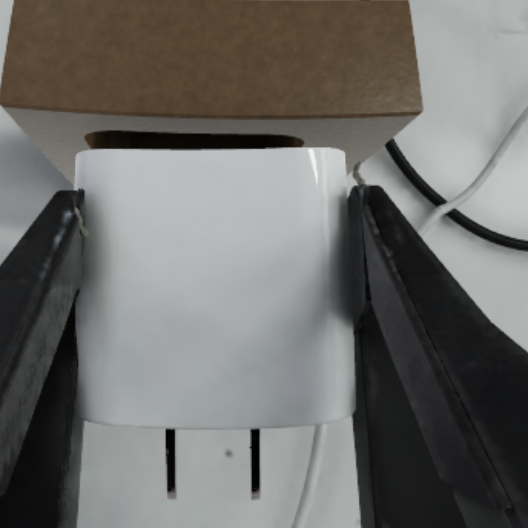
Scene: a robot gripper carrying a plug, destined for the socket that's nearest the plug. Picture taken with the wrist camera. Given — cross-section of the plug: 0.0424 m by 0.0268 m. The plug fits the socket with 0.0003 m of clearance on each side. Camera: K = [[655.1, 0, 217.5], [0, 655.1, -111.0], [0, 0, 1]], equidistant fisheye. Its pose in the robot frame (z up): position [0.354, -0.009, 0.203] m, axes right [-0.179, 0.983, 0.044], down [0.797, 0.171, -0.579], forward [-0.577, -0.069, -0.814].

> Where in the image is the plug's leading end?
(210, 162)
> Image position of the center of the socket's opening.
(194, 149)
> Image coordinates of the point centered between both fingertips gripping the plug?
(210, 225)
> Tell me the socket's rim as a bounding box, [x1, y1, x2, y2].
[84, 130, 303, 163]
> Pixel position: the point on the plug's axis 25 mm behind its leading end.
(212, 311)
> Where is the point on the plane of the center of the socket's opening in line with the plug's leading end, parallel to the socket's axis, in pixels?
(211, 119)
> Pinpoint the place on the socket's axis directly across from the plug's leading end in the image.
(193, 185)
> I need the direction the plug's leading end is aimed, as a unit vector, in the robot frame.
[-0.98, -0.19, 0.06]
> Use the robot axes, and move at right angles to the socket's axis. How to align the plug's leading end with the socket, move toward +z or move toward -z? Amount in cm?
2.41 cm -z
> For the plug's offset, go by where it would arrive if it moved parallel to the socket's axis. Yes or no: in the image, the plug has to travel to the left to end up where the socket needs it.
Yes
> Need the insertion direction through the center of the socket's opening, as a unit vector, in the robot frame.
[-0.98, -0.17, 0.00]
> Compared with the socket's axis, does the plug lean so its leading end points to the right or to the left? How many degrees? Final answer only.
1° left
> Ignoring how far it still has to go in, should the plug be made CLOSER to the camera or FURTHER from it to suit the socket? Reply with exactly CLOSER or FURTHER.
FURTHER
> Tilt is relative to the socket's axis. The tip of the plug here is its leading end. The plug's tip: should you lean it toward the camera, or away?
away
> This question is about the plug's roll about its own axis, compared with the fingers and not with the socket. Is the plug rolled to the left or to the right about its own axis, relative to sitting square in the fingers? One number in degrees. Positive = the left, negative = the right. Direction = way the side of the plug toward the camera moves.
2
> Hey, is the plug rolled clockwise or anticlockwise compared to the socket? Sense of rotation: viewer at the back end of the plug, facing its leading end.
anticlockwise
